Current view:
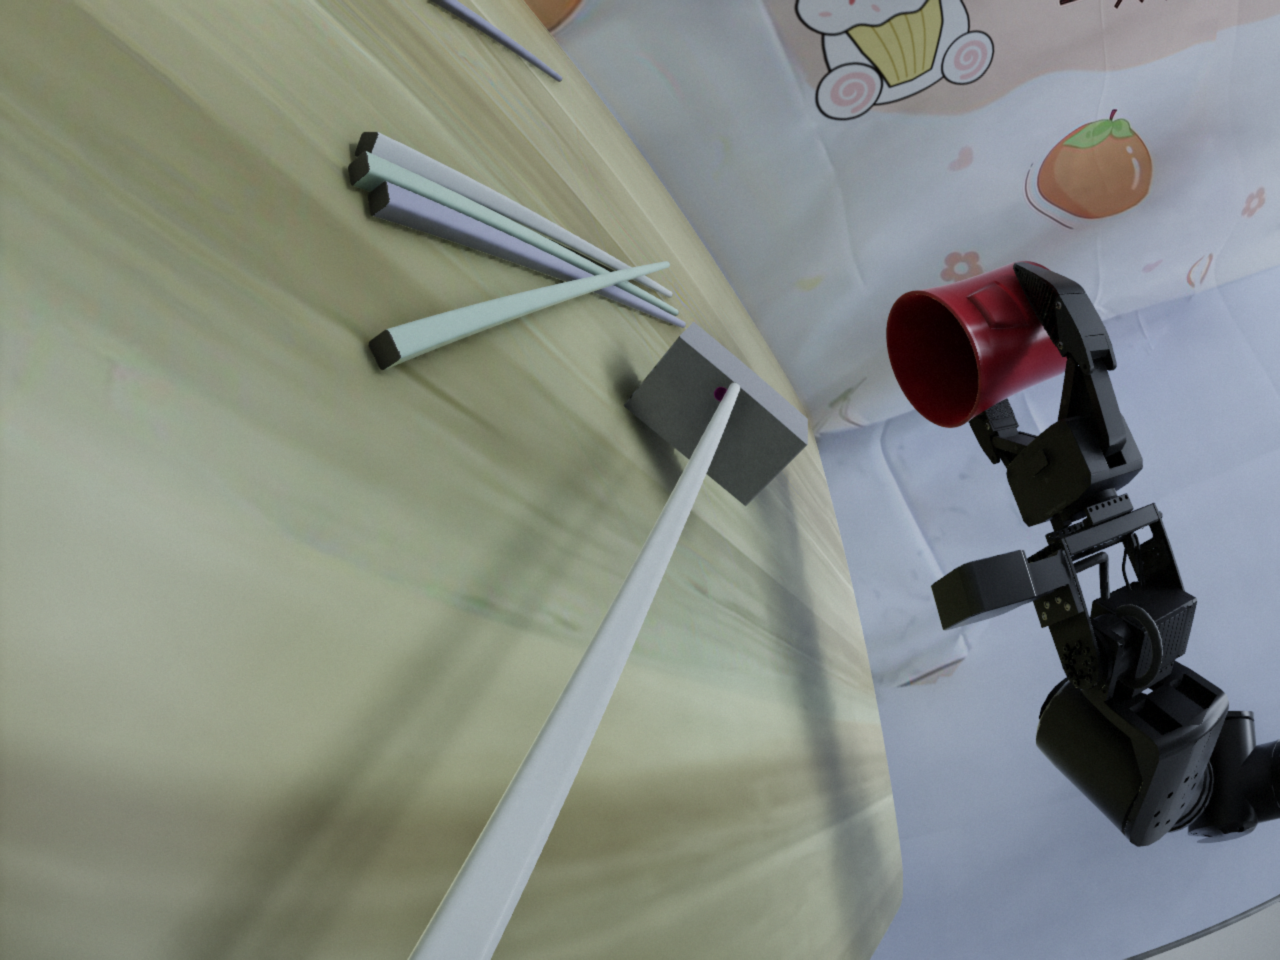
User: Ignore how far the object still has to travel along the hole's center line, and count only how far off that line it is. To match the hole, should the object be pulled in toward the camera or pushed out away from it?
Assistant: Pushed out
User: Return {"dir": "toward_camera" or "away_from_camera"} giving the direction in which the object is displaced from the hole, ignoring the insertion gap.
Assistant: {"dir": "toward_camera"}
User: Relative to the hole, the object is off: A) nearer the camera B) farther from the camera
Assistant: A
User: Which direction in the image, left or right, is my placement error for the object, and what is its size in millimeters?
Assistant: Right, 3.7 mm
